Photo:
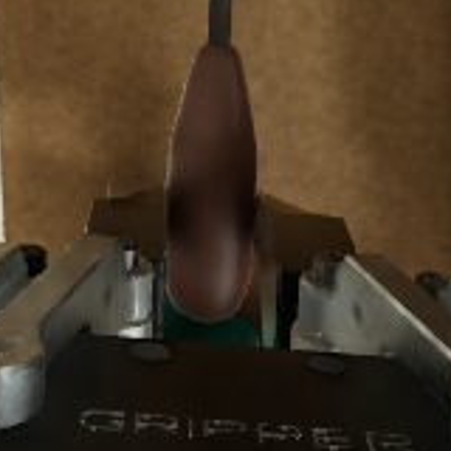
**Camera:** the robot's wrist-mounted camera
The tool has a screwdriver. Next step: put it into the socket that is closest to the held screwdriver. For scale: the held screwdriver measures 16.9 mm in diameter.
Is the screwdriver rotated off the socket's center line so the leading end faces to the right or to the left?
right
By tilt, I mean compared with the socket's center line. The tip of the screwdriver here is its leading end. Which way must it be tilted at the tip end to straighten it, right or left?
left
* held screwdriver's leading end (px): (205, 309)
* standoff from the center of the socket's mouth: 2 mm
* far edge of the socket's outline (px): (205, 303)
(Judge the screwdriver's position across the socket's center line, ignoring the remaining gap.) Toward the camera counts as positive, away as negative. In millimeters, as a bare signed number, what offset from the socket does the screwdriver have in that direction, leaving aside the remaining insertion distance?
-6
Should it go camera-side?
Yes.
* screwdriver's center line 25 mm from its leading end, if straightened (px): (222, 184)
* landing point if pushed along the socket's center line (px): (203, 316)
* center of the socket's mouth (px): (201, 333)
